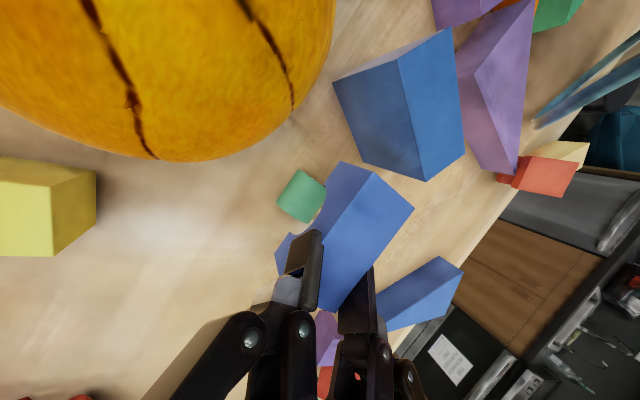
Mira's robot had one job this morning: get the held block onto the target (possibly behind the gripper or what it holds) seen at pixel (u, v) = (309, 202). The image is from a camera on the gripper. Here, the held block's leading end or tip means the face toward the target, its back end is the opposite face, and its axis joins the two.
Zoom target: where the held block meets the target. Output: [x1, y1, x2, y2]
[220, 130, 400, 310]
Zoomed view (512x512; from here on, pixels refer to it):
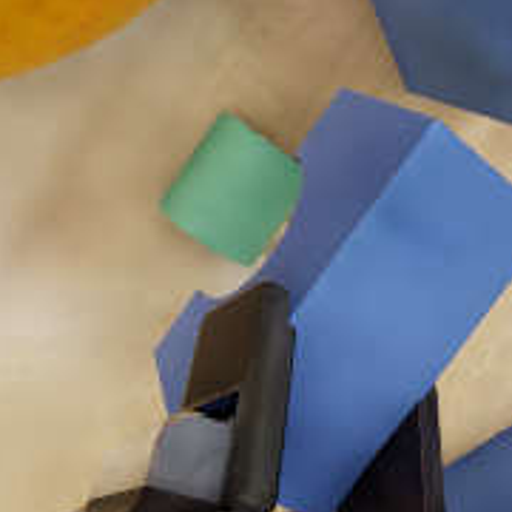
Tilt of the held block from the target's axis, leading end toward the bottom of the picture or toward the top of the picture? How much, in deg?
down, 2°
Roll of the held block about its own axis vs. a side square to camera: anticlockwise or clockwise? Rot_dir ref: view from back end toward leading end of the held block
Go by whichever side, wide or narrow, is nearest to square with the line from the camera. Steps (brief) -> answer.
Across its leading end, its midline runs from (214, 379) to (395, 129)
Square to the camera, that would run from (185, 361) to (418, 155)
So it's rolled about 15° anticlockwise
Final answer: anticlockwise
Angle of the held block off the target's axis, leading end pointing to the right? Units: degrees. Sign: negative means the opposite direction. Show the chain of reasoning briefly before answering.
Leading end at (303, 257)
30 mm back along its center line: (358, 319)
If it were straight, that would be at (364, 321)
The difference has a component of 7.1 px to the left
At about 4.64 px/mm, that's 7.1 / 4.64 = 1.5 mm
Its back end leans asin(1.5 / 30) = 3° that way, so its leading end points to the right
Final answer: +3
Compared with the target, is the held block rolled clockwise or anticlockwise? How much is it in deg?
clockwise, 1°
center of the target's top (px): (255, 207)
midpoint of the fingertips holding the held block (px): (323, 339)
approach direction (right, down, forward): [-0.37, -0.34, 0.86]
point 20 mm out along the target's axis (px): (280, 233)
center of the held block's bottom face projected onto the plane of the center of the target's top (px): (255, 207)
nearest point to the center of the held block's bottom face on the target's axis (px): (303, 256)
